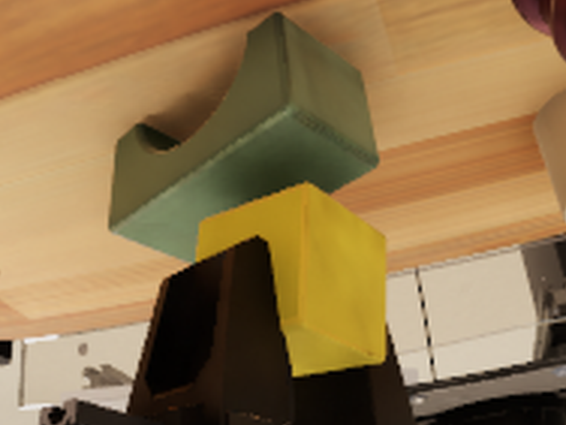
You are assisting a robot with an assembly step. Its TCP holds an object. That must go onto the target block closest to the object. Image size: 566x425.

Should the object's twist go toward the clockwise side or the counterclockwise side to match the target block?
counterclockwise
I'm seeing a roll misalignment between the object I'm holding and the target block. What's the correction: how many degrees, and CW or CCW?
5° CCW
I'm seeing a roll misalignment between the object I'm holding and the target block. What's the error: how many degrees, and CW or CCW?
5° CW
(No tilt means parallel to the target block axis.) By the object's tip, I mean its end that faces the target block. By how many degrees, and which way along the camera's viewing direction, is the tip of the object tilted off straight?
4° toward the camera
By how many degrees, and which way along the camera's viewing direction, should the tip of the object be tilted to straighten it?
4° away from the camera
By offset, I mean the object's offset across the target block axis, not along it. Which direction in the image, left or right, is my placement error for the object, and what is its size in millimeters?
Right, 12.6 mm
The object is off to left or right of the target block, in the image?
Right
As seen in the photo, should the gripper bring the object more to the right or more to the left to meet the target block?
It should bring it more to the left.
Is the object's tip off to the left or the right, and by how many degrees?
The right, 7°
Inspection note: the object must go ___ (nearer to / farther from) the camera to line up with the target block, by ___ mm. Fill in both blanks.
Farther from, 2.8 mm
